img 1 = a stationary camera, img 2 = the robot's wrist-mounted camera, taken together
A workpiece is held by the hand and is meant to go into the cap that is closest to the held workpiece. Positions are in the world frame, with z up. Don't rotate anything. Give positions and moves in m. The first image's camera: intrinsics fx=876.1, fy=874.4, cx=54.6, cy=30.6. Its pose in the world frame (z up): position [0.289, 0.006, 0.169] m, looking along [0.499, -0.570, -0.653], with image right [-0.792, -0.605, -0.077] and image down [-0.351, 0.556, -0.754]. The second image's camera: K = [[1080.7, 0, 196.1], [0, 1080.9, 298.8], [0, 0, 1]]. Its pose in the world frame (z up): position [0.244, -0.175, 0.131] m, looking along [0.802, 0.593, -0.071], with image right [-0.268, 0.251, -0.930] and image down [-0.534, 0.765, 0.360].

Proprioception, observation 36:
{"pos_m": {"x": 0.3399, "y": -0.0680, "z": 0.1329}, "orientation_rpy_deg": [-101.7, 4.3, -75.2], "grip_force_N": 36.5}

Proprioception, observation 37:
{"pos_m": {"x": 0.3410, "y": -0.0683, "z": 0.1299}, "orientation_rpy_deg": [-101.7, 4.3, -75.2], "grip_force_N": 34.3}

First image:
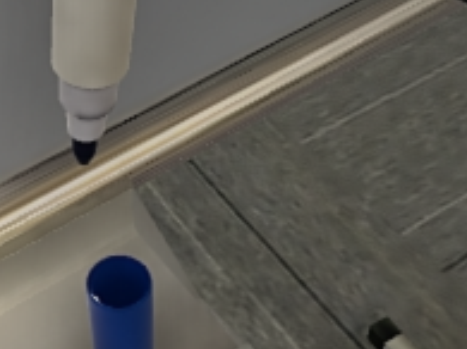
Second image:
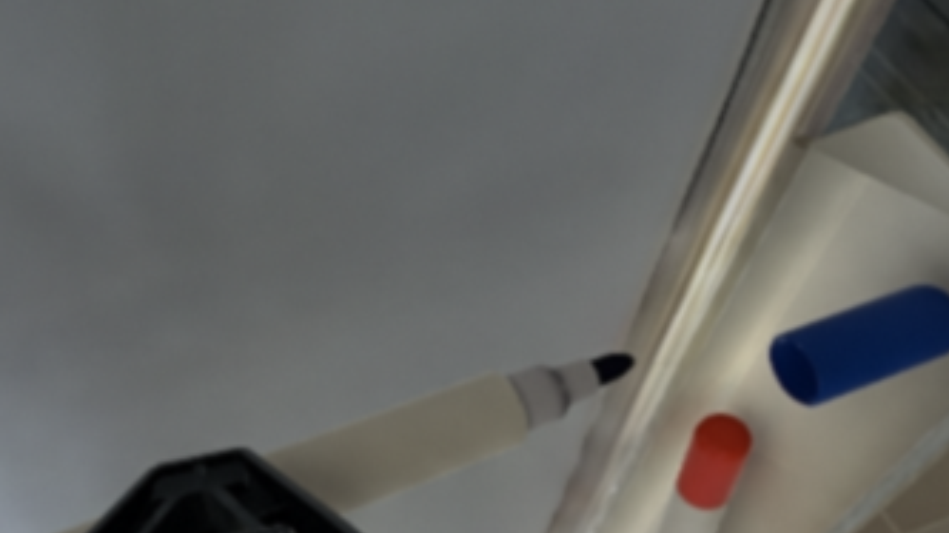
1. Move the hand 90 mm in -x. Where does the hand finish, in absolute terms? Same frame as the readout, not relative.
{"x": 0.2510, "y": -0.0683, "z": 0.1299}

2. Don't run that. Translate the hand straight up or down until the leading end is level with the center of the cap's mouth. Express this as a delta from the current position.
{"x": 0.0000, "y": 0.0000, "z": -0.0188}
